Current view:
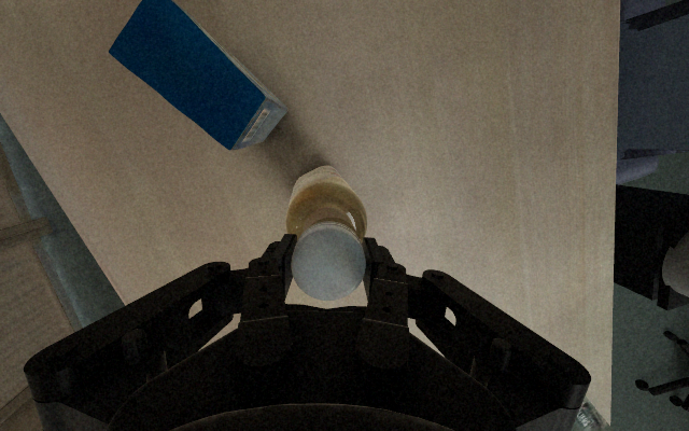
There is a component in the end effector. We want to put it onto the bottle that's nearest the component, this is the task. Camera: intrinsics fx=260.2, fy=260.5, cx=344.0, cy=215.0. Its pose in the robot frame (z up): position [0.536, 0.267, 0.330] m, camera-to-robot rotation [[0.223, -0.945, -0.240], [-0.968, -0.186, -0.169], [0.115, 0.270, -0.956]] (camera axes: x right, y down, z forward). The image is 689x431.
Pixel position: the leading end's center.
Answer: (329, 255)
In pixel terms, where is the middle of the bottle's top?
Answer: (330, 244)
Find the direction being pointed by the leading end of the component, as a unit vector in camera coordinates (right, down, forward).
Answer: [-0.05, -0.16, 0.99]
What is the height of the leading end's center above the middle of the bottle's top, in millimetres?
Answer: 4.9 mm
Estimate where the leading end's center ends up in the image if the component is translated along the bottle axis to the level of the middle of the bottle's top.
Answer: (328, 251)
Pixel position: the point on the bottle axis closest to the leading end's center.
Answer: (331, 248)
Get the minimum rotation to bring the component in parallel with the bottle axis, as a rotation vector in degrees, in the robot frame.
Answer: [5, -6, 0]
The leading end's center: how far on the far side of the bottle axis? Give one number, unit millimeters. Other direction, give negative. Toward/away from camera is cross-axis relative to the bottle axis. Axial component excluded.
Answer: 4.2
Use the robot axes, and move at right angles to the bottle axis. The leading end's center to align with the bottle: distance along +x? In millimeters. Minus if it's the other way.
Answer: 4.6
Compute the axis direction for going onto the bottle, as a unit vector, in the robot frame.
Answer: [0.00, 0.00, -1.00]
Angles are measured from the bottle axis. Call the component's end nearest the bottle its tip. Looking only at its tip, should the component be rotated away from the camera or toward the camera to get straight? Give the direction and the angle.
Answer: Toward the camera, 7°
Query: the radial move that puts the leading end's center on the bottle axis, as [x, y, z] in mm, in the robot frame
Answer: [4.6, -0.5, 0.0]
